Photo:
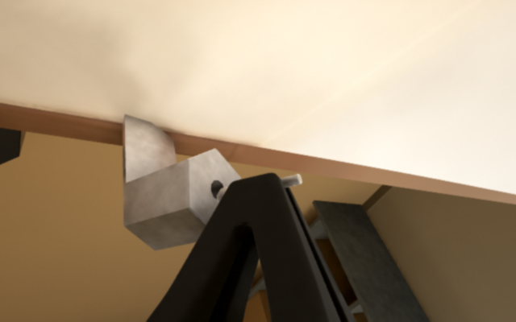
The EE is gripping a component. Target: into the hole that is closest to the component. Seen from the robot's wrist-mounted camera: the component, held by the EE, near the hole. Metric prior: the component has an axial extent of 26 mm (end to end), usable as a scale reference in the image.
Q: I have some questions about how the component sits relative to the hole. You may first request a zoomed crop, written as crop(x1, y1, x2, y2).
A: crop(190, 120, 340, 270)
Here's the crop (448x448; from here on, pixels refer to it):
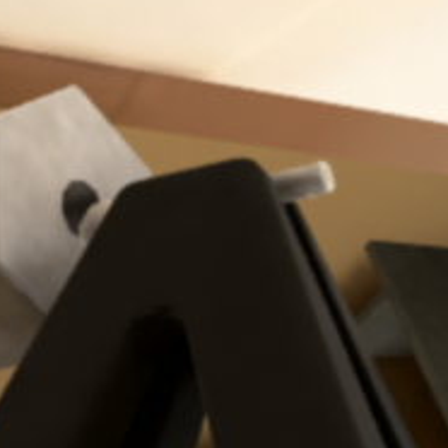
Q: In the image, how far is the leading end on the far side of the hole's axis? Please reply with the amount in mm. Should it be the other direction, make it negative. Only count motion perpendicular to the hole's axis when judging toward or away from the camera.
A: -4.2
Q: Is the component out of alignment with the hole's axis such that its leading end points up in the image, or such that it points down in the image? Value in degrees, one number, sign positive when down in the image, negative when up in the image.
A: -2
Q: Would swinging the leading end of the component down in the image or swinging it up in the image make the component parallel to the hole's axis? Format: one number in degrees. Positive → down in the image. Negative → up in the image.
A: +2
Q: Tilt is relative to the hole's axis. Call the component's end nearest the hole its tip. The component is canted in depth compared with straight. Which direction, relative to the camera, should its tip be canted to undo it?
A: Away from the camera
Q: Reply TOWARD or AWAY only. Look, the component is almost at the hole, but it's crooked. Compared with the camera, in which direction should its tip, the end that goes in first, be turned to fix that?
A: AWAY
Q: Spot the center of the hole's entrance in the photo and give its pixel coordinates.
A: (83, 210)
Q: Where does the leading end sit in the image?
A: (88, 235)
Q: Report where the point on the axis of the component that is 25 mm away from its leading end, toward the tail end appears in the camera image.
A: (319, 180)
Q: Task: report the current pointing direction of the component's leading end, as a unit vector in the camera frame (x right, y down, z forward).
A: [-0.86, 0.24, 0.44]
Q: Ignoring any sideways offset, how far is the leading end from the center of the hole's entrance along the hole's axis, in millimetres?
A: 3.2 mm
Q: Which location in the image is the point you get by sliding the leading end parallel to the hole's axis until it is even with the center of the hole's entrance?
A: (65, 242)
